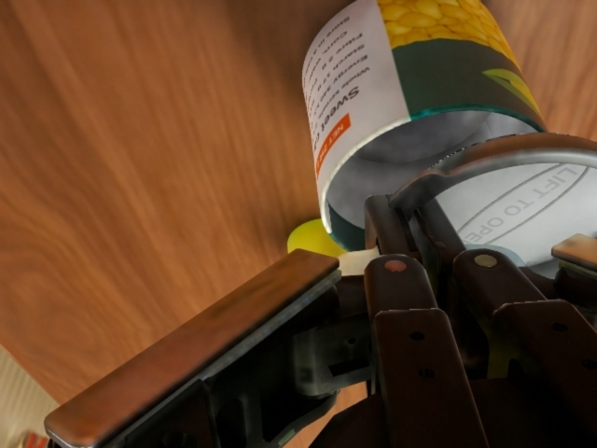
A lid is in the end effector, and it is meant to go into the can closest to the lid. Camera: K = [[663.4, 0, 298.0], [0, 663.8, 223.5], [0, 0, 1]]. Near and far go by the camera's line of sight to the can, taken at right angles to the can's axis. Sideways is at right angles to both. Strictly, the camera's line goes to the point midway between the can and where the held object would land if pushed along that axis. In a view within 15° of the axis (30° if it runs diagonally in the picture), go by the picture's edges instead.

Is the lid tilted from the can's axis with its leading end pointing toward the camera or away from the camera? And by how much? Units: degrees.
toward, 1°
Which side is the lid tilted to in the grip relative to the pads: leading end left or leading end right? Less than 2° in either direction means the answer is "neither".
right
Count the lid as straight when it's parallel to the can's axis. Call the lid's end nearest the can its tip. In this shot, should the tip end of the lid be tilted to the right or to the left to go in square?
It should be tilted to the left.
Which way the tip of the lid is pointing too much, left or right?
It points too much to the right.
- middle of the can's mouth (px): [440, 198]
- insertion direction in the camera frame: [-0.09, -0.77, 0.63]
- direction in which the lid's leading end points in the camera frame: [0.02, -0.81, 0.59]
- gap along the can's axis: 5.3 mm
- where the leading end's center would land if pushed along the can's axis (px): [504, 193]
